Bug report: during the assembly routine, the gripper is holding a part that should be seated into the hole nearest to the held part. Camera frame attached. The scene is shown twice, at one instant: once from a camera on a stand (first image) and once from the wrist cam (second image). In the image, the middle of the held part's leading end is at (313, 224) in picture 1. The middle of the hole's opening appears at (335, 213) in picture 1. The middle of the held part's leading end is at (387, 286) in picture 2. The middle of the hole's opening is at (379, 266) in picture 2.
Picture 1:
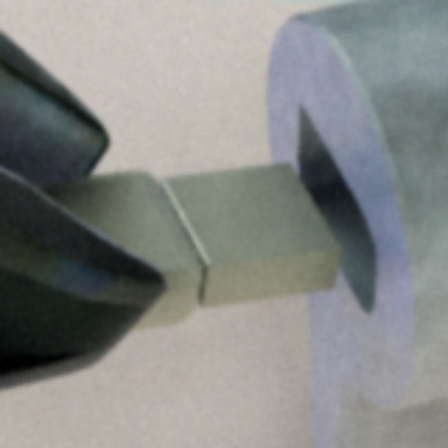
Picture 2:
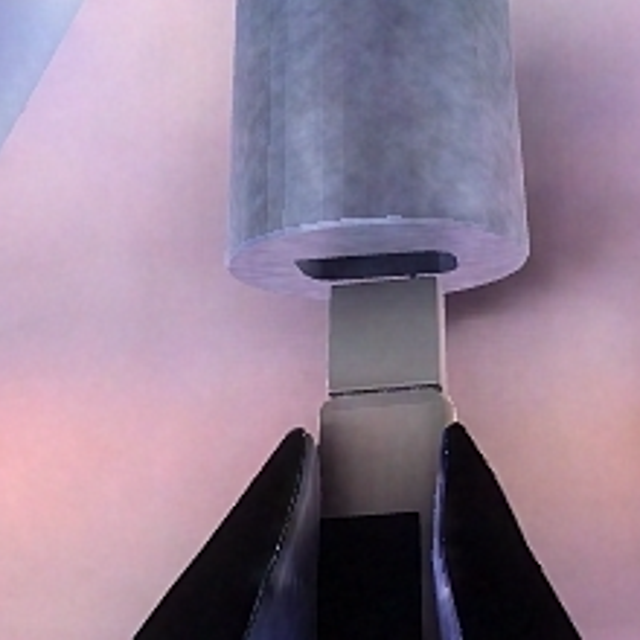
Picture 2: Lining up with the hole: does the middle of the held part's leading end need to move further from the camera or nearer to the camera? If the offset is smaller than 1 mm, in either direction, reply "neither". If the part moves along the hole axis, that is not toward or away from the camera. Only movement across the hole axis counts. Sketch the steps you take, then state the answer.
Picture 2: leading end at (387, 286), hole at (379, 266)
Picture 1: leading end at (313, 224), hole at (335, 213)
Let g be the gap along the axis, d the offset away from picture 2's camera, and s the offset to the right in picture 2
s ≈ 0.8 mm
In picture 2 it looks 2.2 mm out along the axis: 0.97 g + 0.25 d = 2.2
In picture 1 it looks 0.4 mm across the axis (down is positive): 0.58 d + 0.82 s = 0.4
Solving: g = 2.4 mm, d = -0.4 mm
Answer: neither
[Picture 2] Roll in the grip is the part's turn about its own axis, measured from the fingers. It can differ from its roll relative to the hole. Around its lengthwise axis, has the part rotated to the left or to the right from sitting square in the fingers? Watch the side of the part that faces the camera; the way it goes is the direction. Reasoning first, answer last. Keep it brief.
Across its leading end, its midline runs from (334, 291) to (440, 280)
Square in the fingers, that would run from (333, 289) to (441, 283)
So it's rolled about 6° to the left
Answer: left
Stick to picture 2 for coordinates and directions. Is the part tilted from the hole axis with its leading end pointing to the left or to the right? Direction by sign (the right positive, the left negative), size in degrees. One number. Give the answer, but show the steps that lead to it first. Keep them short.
Leading end at (387, 286)
30 mm back along its center line: (387, 587)
If it were straight, that would be at (394, 589)
The difference has a component of 6.6 px to the left
At about 10.4 px/mm, that's 6.6 / 10.4 = 0.6 mm
Its tail end leans asin(0.6 / 30) = 1° that way, so its leading end points to the right
Answer: 1
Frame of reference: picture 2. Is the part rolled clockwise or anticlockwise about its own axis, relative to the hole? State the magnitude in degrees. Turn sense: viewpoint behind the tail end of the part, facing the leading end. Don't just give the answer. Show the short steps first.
Across its leading end, its midline runs from (334, 291) to (440, 280)
Matched to the hole, that would run from (333, 289) to (441, 282)
So it's rolled about 4° anticlockwise
Answer: anticlockwise, 4°
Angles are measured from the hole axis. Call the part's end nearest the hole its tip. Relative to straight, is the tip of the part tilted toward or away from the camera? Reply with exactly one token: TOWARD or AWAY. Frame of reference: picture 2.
AWAY
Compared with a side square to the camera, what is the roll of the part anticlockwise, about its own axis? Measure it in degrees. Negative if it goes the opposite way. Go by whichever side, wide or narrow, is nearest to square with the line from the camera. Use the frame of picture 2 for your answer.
12
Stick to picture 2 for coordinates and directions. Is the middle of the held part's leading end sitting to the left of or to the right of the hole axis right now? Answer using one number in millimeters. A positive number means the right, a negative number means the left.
0.8
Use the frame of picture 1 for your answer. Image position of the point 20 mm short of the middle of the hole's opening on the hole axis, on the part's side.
(108, 270)
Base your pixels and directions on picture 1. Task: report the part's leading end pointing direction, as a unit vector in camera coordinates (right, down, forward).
[0.94, -0.10, 0.33]
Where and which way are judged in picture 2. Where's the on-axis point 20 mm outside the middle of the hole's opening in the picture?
(383, 456)
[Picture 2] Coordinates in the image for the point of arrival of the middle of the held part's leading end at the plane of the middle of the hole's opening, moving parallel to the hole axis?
(386, 265)
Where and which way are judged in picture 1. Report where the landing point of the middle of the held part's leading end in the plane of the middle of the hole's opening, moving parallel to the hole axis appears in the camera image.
(339, 217)
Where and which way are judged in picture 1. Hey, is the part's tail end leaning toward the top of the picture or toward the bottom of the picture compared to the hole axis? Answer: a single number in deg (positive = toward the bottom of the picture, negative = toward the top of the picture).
-6
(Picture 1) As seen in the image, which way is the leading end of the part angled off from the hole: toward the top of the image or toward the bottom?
bottom
